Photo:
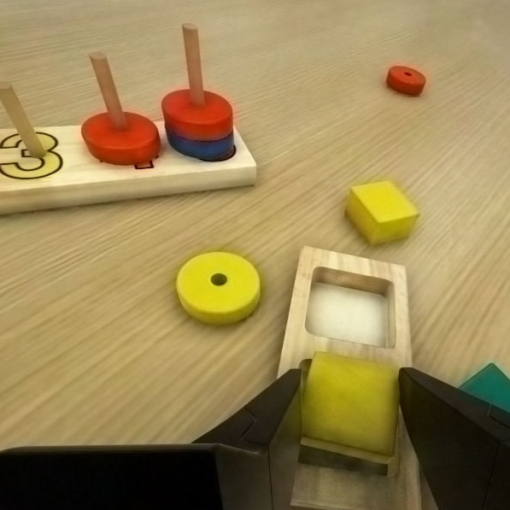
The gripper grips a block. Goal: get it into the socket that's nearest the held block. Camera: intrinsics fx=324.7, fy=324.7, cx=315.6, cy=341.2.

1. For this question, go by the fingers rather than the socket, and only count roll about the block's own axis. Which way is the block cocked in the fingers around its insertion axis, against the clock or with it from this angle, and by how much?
With the clock, 14°

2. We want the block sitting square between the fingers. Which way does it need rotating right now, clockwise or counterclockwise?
It needs rotating counterclockwise, by 14°.

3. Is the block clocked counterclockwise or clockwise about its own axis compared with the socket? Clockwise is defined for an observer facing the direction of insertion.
Clockwise

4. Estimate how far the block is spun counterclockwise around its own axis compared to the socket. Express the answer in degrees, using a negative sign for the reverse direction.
-7

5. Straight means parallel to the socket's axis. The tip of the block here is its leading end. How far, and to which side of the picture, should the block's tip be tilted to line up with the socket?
9° to the left

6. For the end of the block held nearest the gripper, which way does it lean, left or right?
left

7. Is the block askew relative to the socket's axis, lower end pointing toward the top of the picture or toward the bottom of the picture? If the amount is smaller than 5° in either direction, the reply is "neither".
neither

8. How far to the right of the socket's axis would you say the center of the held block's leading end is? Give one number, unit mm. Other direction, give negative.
0
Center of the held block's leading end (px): (348, 410)
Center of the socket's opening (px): (346, 412)
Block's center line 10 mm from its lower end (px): (350, 398)
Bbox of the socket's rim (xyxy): [283, 356, 400, 478]
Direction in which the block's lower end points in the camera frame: [-0.01, 0.55, 0.83]
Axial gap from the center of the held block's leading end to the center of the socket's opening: 3 mm
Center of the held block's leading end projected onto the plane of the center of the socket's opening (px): (346, 412)
